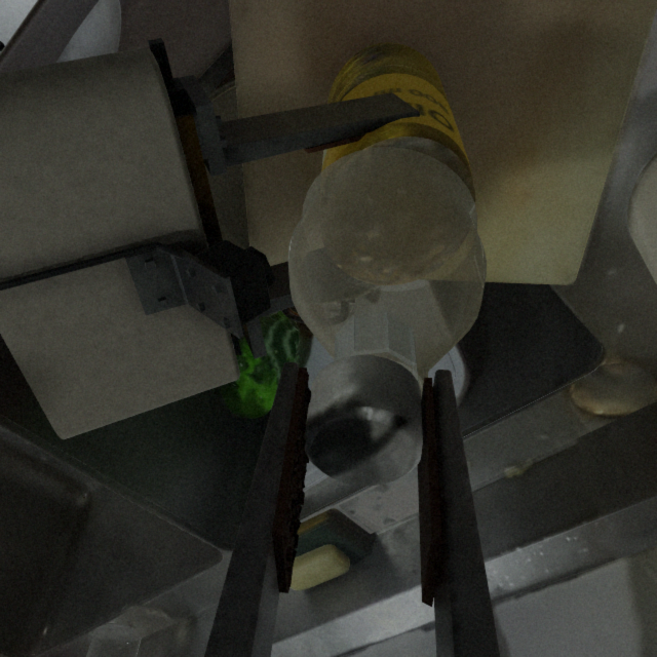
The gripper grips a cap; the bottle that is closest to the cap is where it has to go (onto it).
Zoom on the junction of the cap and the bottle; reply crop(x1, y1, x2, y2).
crop(250, 300, 430, 480)
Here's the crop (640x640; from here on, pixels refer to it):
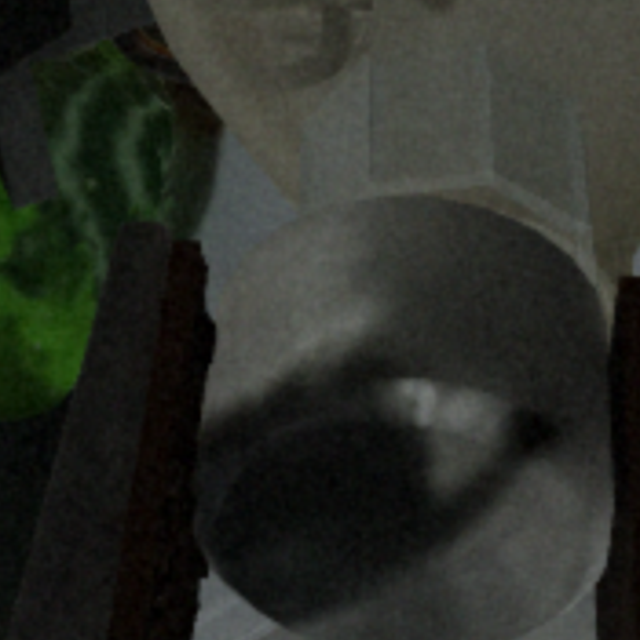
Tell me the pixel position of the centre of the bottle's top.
[448, 286]
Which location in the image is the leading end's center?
[409, 340]
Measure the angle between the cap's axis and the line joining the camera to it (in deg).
45.9
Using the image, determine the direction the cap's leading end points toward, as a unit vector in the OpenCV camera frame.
[0.07, -0.64, 0.76]
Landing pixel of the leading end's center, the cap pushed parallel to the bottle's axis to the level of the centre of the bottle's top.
[410, 280]
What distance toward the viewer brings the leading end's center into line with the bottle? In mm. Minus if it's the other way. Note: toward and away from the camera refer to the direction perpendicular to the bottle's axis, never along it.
-0.6
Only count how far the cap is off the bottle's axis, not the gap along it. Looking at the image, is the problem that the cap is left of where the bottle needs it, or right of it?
It's left of it.
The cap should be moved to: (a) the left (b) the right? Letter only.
b
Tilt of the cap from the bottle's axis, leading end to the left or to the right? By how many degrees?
1.3° right
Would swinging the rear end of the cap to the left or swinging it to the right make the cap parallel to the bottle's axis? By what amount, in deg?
1.3° right
